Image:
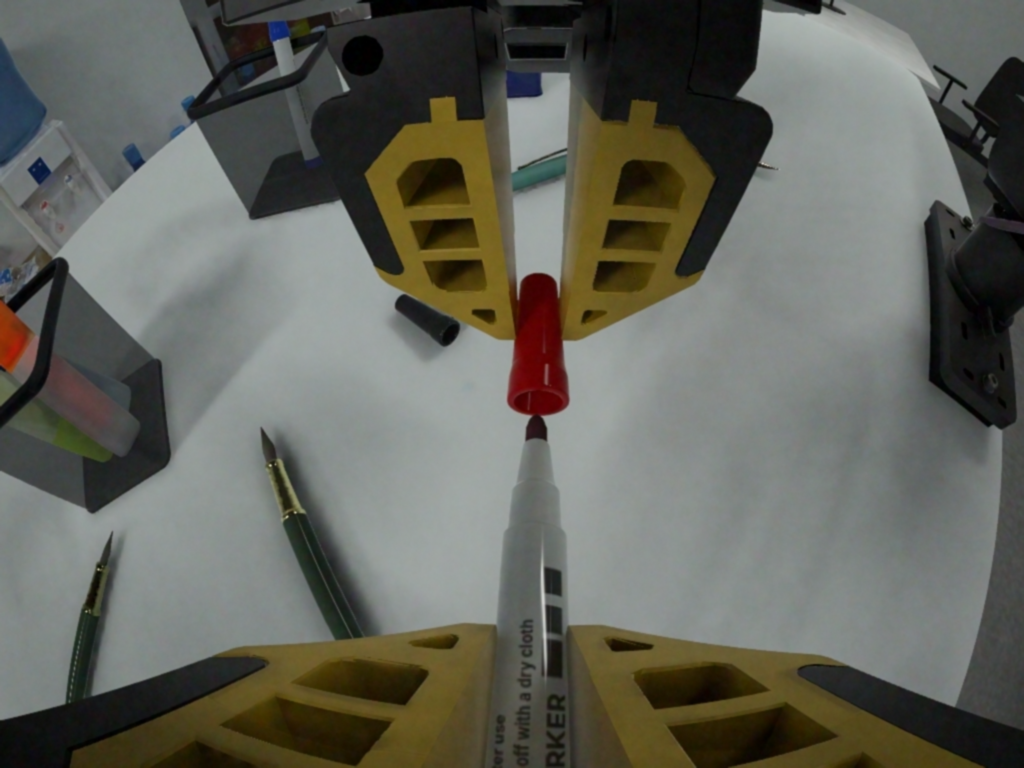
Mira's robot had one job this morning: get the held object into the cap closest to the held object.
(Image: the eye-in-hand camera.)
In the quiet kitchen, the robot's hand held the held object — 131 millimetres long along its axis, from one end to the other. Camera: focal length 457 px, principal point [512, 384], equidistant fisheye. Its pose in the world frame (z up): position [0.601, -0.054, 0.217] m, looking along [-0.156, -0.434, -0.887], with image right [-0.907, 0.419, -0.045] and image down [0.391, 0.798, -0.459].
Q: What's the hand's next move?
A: Tilt the held object's tail end 16° farther from the camera, pivoting on its leading end. Then push it straight in.
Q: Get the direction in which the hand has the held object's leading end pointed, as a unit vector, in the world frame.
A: [-0.42, -0.84, -0.33]
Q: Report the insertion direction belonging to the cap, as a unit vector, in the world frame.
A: [-0.45, -0.89, -0.05]
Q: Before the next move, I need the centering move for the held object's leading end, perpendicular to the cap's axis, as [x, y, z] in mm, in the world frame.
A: [-0.3, 0.2, -0.5]
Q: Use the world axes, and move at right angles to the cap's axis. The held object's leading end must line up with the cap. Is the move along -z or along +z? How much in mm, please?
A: 0.5 mm -z
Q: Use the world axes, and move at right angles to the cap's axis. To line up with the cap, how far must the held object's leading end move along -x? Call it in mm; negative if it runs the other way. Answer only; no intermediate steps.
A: 0.3
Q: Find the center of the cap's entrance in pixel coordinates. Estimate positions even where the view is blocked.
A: [538, 402]
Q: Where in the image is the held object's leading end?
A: [536, 415]
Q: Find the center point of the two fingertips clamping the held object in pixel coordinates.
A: [531, 654]
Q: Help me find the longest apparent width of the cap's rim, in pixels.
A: 47
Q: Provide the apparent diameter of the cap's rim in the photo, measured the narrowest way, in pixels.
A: 22
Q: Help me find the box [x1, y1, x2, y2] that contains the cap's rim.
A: [514, 391, 562, 413]
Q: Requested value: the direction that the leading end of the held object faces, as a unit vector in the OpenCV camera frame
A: [0.05, -0.69, 0.72]
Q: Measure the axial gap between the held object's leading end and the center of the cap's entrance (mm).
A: 3.4
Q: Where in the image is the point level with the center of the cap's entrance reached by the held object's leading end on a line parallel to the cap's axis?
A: [536, 401]
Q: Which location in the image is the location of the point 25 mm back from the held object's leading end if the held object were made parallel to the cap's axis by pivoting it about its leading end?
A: [534, 530]
